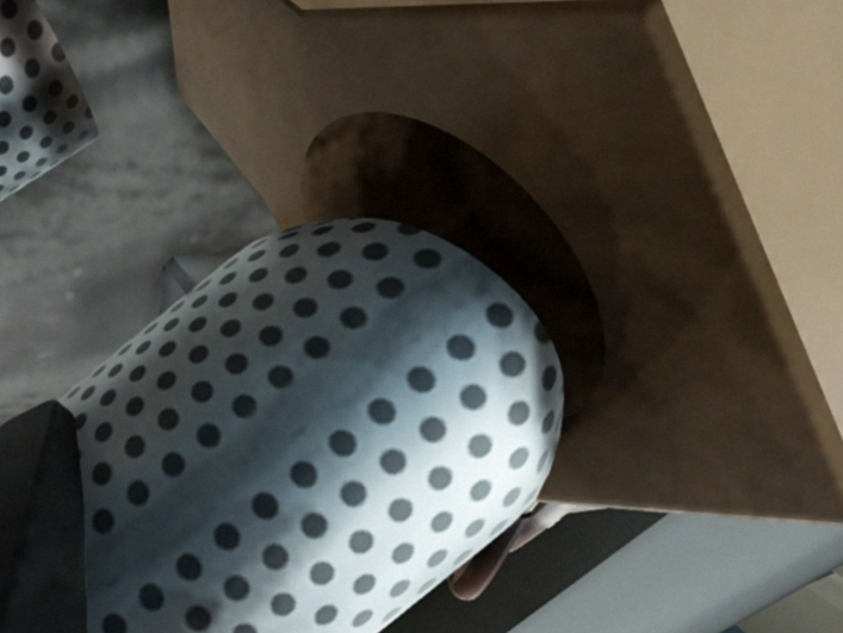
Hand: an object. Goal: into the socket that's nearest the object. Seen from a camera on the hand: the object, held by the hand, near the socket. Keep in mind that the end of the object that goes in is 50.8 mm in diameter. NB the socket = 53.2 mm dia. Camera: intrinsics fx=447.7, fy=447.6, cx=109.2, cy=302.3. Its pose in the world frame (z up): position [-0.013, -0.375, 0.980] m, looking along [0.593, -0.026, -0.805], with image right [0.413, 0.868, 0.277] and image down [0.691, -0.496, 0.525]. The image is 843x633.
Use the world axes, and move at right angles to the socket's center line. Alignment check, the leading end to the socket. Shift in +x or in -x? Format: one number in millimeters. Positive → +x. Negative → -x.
-3

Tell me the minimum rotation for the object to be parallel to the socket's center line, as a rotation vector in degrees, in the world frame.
[5, 0, -9]

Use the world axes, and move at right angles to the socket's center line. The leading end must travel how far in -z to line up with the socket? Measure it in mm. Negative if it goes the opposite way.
+6

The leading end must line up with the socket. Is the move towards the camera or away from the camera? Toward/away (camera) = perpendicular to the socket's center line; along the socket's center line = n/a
away

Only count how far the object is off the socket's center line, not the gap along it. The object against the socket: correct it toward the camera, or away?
away

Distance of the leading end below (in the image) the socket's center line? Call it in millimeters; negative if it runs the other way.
+7

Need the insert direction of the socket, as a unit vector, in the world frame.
[0.00, 1.00, 0.00]

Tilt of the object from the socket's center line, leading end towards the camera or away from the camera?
towards

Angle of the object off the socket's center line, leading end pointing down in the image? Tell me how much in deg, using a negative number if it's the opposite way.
-9.7

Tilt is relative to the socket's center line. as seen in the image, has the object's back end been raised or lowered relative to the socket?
it's been lowered.
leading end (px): (409, 320)
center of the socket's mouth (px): (406, 271)
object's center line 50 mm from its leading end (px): (161, 522)
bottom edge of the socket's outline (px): (531, 423)
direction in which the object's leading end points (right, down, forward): [0.76, -0.65, -0.05]
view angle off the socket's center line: 60.9 degrees
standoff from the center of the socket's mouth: 5 mm
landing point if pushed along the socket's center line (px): (437, 305)
